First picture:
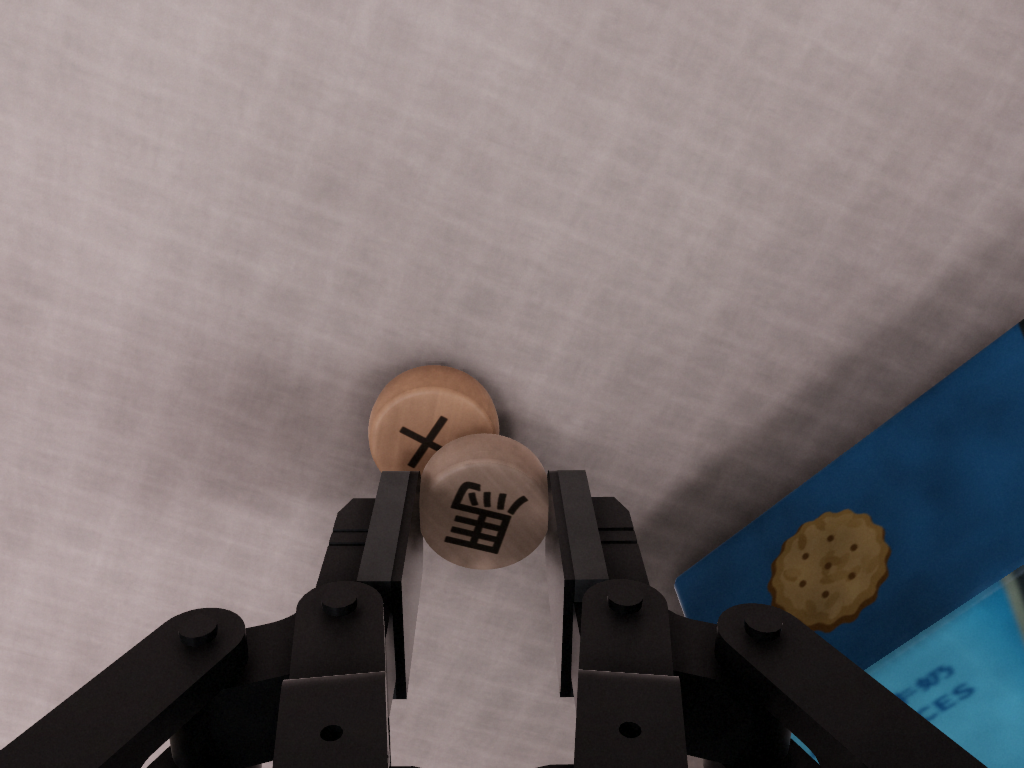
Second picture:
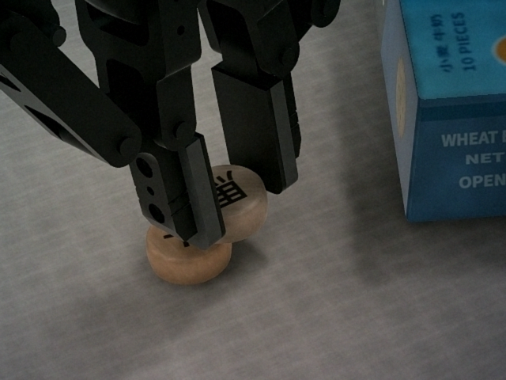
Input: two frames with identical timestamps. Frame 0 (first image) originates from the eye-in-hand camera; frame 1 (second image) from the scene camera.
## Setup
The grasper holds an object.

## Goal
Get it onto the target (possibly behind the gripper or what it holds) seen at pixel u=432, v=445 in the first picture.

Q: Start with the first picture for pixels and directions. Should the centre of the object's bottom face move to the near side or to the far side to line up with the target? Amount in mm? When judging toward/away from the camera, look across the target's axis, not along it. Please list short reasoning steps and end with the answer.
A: The first picture: leading end at [484, 486], target at [432, 445]
The second picture: leading end at [226, 217], target at [186, 231]
Let g be the gap along the axis, d the offset away from the first picture's camera, and s the offset to the right in the first picture
s ≈ 10.0 mm
In the first picture it looks 7.1 mm out along the axis: 0.52 g + 0.85 d - 0.04 s = 7.1
In the second picture it looks 2.2 mm out along the axis: 0.75 g - 0.54 d + 0.38 s = 2.2
Solving: g = 2.9 mm, d = 7.0 mm
So: 7.0 mm to the near side
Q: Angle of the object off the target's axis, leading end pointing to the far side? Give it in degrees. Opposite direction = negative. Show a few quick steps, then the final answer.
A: If it were straight, the object would be seen about 34° from end-on
It's seen about 33° from end-on
Its rear end leans 34 - 33 = 1° to the near side, so its leading end points to the far side
So: 1
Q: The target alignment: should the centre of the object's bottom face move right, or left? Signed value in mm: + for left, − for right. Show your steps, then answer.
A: Leading end at [484, 486], target at [432, 445]
Gap along the axis ≈ 3.0 mm
Pushed straight on, it lands at [484, 477]
Its miss has a component of 52.4 px right
Scale that way ≈ 5.22 px/mm
Offset = 52.4 / 5.22 = 10.0 mm
So: 10.0
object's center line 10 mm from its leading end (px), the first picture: [484, 516]
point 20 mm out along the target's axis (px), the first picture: [427, 506]
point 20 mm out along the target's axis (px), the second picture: [177, 179]
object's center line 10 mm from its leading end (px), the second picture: [222, 191]
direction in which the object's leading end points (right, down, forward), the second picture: [0.11, 0.76, 0.64]
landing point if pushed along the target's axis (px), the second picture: [227, 224]
